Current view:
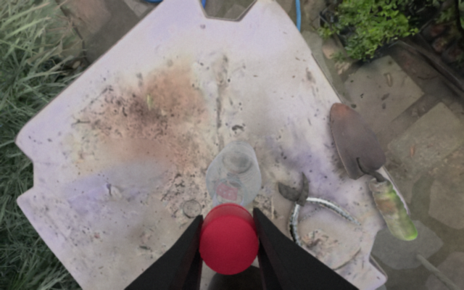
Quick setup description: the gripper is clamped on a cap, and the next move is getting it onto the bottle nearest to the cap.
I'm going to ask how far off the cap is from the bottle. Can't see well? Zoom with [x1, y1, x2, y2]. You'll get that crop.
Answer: [190, 170, 290, 270]
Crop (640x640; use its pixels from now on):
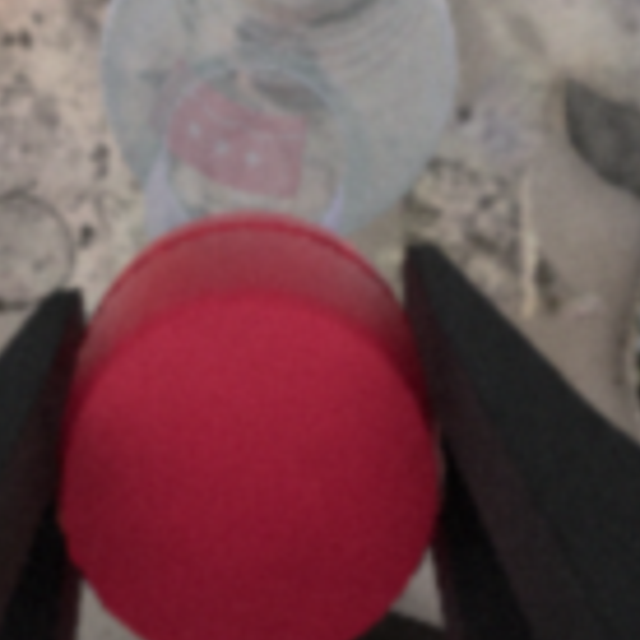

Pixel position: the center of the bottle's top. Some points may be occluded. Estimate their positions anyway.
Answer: [241, 213]

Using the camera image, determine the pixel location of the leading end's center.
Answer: [249, 375]

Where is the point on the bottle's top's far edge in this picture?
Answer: [223, 305]

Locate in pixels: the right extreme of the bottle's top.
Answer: [340, 235]

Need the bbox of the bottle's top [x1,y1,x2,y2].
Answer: [143, 118, 340, 306]

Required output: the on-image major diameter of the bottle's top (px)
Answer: 201

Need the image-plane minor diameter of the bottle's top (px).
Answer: 186

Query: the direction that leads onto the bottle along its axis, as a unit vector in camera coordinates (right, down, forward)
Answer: [0.08, -0.13, 0.99]

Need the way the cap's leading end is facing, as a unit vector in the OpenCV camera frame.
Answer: [-0.02, -0.02, 1.00]

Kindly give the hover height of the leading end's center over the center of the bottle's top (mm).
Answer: 33.9

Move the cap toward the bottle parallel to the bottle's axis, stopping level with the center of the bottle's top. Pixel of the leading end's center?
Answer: [277, 211]

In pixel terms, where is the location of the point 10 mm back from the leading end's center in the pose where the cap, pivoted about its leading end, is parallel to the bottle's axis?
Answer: [237, 446]

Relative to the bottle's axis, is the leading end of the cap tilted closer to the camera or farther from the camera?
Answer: Farther

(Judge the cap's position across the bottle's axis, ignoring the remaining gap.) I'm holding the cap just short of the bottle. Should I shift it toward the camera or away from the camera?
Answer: I should shift it away from the camera.

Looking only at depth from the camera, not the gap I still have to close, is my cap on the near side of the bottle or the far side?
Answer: It's on the near side.
